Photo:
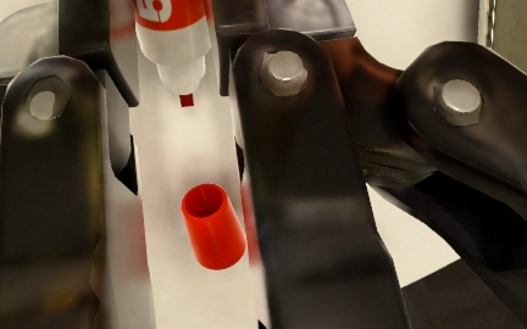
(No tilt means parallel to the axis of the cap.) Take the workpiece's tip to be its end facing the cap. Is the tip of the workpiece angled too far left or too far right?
Too far left

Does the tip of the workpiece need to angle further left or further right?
Further right

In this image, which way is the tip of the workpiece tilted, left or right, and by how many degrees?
Left, 5 degrees

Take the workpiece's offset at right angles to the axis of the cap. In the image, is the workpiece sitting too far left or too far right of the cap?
Right

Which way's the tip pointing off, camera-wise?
Away from the camera.

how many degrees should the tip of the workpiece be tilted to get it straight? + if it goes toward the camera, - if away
+14°

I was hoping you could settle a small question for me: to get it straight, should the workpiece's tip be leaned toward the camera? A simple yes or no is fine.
Yes

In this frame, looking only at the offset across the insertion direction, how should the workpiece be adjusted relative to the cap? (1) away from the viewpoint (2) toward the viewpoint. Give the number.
1
